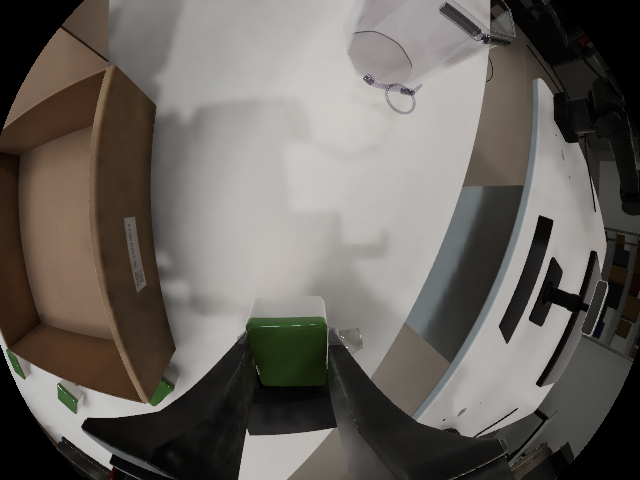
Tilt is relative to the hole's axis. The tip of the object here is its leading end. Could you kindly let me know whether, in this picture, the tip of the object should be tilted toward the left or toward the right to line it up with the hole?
The tip should be tilted toward the left.

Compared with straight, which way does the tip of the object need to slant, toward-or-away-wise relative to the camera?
Toward the camera

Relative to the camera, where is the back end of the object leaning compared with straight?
Toward the camera

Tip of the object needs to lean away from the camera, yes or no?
No

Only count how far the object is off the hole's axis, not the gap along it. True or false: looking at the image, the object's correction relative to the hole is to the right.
False

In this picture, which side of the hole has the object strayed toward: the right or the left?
It has strayed toward the right.

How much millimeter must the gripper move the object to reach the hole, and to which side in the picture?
5.6 mm to the left

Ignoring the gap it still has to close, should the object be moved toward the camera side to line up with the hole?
No

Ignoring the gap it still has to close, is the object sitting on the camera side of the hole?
Yes

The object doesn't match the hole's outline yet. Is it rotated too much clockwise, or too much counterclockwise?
It's rotated too much clockwise.

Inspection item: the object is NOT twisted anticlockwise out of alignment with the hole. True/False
True
